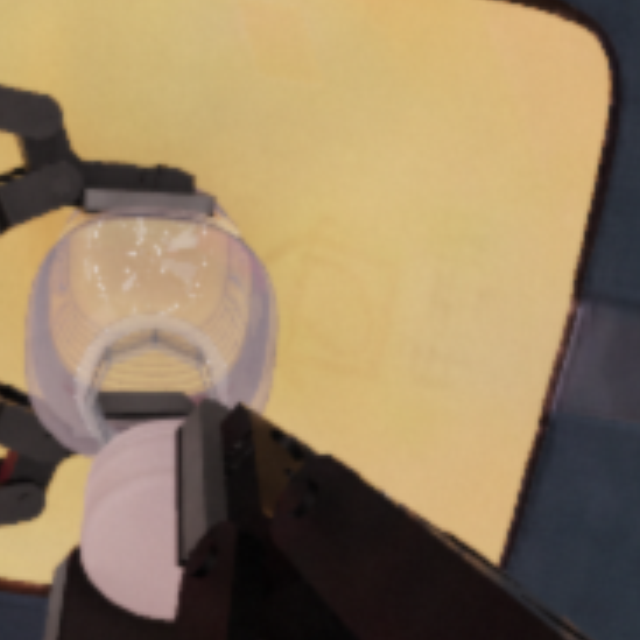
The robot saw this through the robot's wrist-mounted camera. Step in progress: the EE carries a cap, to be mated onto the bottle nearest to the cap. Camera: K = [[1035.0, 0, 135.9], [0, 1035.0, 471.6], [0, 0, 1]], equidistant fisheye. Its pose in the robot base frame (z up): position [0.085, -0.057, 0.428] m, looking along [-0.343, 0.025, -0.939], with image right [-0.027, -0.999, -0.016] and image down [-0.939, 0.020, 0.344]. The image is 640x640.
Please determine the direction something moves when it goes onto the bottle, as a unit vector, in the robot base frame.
[0.00, 0.00, -1.00]

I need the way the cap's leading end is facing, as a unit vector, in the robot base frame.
[0.27, -0.03, -0.96]

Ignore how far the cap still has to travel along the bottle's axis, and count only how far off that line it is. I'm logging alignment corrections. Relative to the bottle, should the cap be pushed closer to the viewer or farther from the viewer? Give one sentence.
It should be pushed closer to the viewer.

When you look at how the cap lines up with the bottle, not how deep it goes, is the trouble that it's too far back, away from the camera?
Yes

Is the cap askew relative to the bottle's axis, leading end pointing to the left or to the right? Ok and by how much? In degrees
2 degrees right

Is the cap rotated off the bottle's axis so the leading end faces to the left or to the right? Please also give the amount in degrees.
2 degrees right

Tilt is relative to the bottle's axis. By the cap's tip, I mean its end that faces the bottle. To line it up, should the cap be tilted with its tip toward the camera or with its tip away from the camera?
Tilt it 16° with its tip away from the camera.
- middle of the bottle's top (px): (152, 410)
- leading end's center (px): (174, 493)
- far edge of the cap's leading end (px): (176, 561)
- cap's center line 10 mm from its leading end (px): (174, 528)
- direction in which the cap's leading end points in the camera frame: [0.04, -0.58, 0.81]
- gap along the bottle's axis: 18 mm
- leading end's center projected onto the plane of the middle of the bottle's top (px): (173, 459)
